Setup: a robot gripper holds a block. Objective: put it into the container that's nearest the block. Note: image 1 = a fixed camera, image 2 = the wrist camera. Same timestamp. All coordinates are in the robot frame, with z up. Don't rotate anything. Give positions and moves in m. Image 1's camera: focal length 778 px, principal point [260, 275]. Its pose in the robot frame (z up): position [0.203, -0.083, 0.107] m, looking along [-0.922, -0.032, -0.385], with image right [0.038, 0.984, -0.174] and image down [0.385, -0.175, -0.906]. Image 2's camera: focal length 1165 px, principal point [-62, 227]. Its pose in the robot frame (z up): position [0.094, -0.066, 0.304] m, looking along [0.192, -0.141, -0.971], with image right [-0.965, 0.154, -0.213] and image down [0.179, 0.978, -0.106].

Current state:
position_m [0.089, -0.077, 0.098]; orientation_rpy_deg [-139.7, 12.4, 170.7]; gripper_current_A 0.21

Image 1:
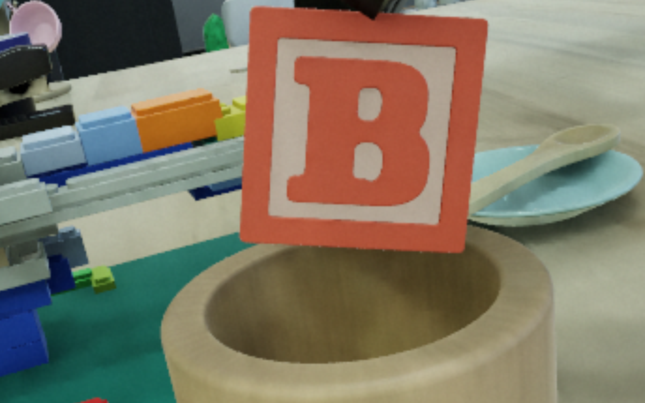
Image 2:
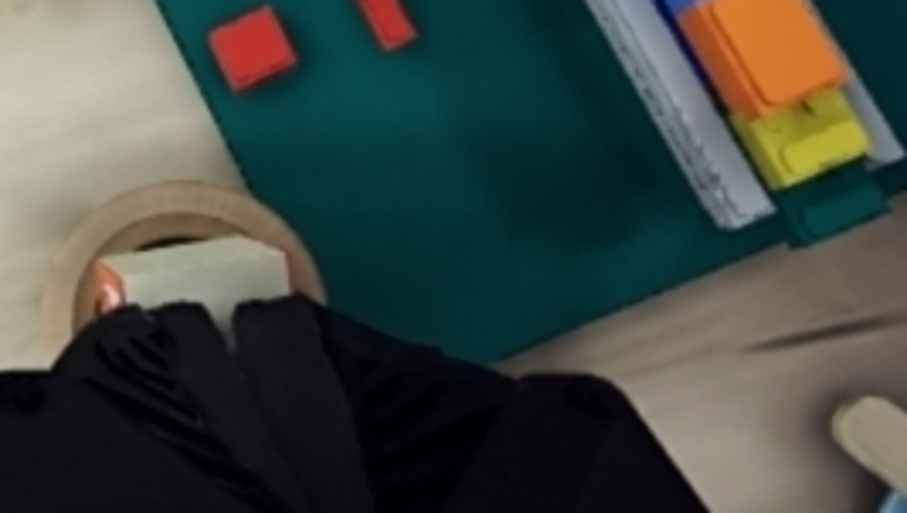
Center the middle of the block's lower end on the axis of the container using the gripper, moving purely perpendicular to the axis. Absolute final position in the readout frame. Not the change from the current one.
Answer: [0.089, -0.077, 0.098]
